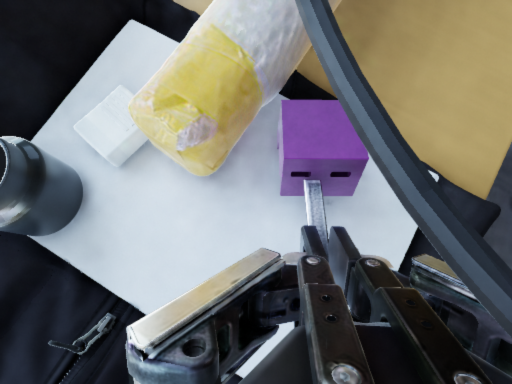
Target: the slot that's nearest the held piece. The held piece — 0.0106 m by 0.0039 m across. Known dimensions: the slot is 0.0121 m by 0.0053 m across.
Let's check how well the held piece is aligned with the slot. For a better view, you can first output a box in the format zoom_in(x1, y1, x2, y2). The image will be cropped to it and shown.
zoom_in(260, 150, 360, 250)
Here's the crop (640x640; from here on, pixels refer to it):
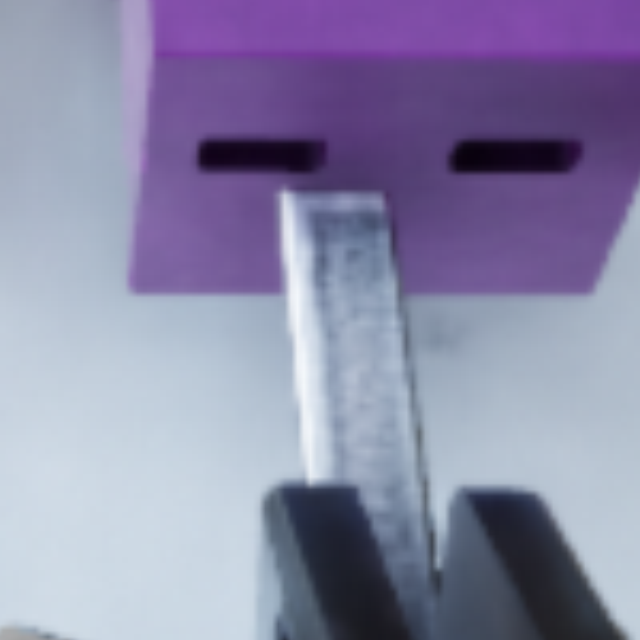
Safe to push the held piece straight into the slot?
Not yet. Shift the held piece 6.4 mm to the left and 3.8 mm nearer to the camera. Then guide it straight in.
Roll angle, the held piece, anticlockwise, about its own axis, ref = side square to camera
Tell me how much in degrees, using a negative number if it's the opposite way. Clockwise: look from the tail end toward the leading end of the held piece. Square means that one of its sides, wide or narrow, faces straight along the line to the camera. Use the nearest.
-11
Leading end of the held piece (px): [333, 197]
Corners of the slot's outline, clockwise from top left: [199, 137], [329, 138], [321, 172], [195, 171]
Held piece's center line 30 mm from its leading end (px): [363, 474]
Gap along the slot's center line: 2.9 mm
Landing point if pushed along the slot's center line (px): [330, 172]
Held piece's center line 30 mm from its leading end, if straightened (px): [360, 478]
